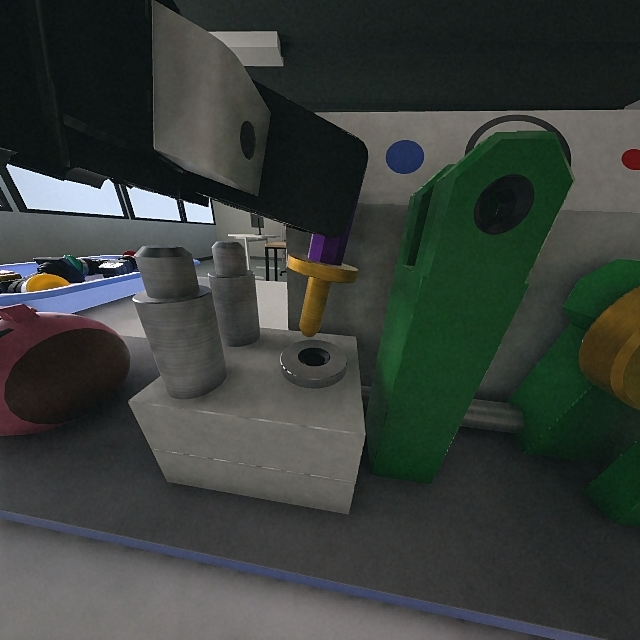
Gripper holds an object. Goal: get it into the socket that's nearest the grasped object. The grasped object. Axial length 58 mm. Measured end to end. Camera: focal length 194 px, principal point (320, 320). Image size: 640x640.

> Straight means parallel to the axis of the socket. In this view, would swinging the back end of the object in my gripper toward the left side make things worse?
No
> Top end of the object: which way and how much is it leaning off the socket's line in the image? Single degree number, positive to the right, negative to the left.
10°
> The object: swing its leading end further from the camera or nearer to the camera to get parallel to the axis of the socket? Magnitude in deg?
1 degree further
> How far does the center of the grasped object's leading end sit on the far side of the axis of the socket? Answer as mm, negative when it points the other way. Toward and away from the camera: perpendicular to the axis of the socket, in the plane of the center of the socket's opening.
3.7
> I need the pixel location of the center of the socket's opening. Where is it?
(314, 356)
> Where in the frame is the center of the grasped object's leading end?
(308, 334)
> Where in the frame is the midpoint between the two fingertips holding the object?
(341, 201)
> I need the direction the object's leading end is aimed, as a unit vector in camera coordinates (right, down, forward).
[-0.22, 0.90, 0.37]
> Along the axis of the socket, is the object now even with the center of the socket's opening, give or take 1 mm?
no
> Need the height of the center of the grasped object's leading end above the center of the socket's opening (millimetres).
7.7
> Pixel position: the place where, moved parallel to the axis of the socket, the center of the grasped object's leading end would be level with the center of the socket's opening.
(307, 350)
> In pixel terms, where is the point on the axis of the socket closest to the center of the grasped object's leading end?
(314, 339)
